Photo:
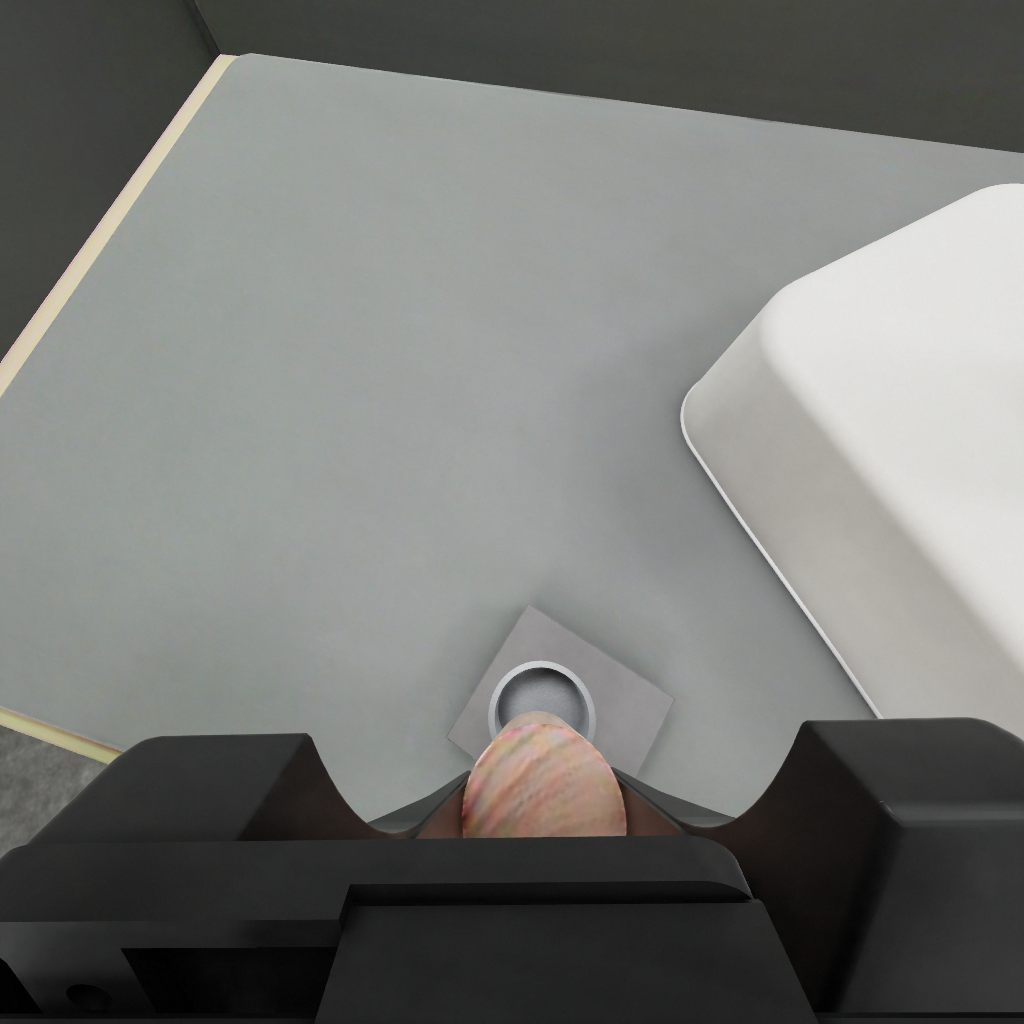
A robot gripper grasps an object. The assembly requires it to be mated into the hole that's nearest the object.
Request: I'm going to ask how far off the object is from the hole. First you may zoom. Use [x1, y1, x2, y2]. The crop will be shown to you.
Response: [320, 630, 670, 980]
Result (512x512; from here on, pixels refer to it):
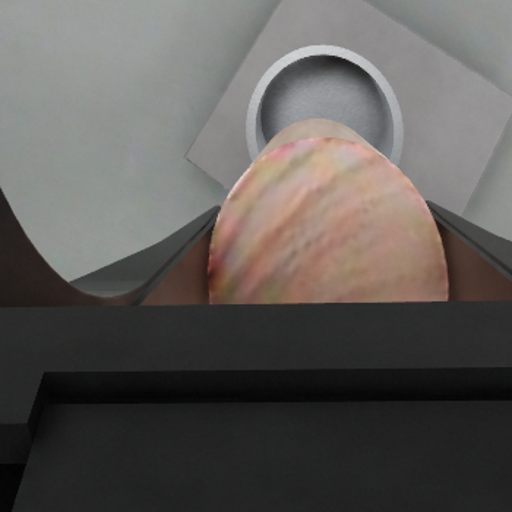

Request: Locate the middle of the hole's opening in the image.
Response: (324, 128)

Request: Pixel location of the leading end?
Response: (318, 193)

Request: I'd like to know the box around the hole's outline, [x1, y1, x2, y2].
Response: [255, 54, 394, 206]

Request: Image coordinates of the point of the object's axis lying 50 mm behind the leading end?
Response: (322, 224)

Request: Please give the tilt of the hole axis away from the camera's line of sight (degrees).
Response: 9°

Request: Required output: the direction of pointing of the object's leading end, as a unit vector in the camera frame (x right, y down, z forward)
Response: [0.04, 0.40, 0.92]

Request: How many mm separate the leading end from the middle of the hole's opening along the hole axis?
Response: Can't tell exactly when looking along the axis: probably 0 to 8 mm. A side view would help.

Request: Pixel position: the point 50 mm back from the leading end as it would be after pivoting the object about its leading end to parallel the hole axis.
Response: (323, 250)

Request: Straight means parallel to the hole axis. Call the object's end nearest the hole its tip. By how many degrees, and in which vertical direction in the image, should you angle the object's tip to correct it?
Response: 6° up

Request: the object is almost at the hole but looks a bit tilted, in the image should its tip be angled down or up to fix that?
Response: its tip should be angled up.

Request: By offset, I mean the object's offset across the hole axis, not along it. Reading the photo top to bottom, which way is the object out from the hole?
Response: Toward the bottom

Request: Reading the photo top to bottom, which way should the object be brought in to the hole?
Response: Toward the top

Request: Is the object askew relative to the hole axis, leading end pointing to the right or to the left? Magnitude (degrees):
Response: 0°

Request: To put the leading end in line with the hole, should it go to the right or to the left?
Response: Right

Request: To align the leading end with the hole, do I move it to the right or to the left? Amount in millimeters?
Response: Right, 2.2 mm

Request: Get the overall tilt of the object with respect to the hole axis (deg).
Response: 6°
